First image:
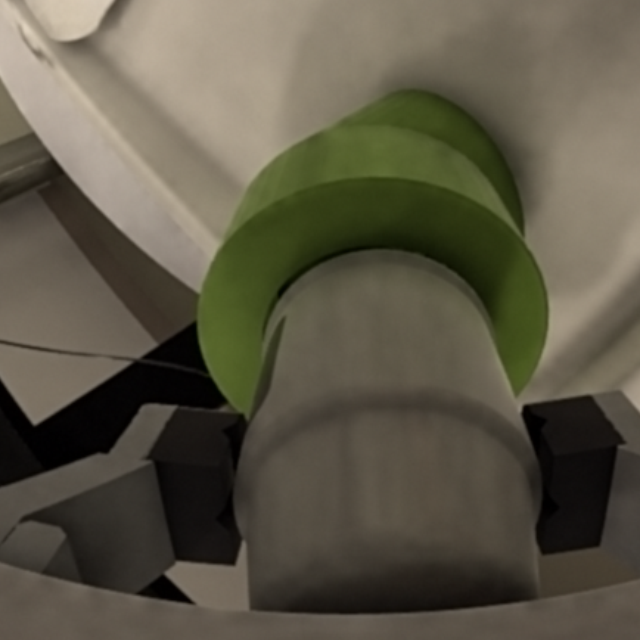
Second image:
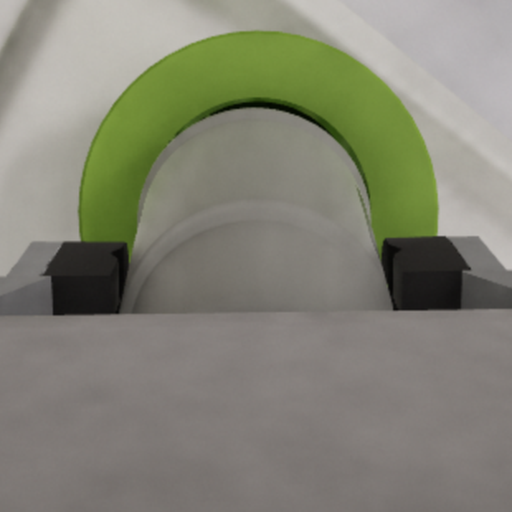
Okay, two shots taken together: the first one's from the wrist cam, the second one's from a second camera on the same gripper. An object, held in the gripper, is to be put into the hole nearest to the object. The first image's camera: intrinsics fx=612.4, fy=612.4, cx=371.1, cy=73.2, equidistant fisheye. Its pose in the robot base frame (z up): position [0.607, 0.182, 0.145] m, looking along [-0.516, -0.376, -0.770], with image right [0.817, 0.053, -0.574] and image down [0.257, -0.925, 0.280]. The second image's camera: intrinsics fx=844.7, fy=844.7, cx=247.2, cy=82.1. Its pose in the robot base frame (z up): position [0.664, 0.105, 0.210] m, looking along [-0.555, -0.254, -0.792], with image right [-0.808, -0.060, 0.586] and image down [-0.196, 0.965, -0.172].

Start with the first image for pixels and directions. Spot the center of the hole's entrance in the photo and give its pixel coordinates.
(374, 343)
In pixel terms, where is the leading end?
(379, 357)
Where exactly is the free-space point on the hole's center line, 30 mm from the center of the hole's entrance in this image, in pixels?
(379, 442)
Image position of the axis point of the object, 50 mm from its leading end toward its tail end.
(389, 515)
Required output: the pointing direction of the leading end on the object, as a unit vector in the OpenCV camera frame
[-0.01, 0.03, 1.00]
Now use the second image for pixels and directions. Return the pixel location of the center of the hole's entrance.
(258, 210)
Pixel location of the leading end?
(254, 220)
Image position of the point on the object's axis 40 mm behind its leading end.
(255, 304)
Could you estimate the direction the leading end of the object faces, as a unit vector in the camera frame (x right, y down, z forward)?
[0.00, -0.16, 0.99]
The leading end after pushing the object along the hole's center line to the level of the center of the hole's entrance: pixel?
(254, 216)
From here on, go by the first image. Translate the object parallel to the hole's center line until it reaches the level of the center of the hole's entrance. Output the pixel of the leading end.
(378, 337)
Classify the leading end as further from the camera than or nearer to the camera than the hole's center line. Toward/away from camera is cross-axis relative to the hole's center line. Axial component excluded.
nearer
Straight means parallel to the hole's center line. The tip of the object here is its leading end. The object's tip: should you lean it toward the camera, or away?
toward
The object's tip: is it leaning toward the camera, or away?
away
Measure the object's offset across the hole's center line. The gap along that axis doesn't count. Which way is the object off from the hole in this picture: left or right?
right
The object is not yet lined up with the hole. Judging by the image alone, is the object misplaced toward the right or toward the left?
Toward the right
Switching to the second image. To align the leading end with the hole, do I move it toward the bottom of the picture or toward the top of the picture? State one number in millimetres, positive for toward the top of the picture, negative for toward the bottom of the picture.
+1
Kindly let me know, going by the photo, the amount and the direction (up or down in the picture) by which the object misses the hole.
Down, 1 mm
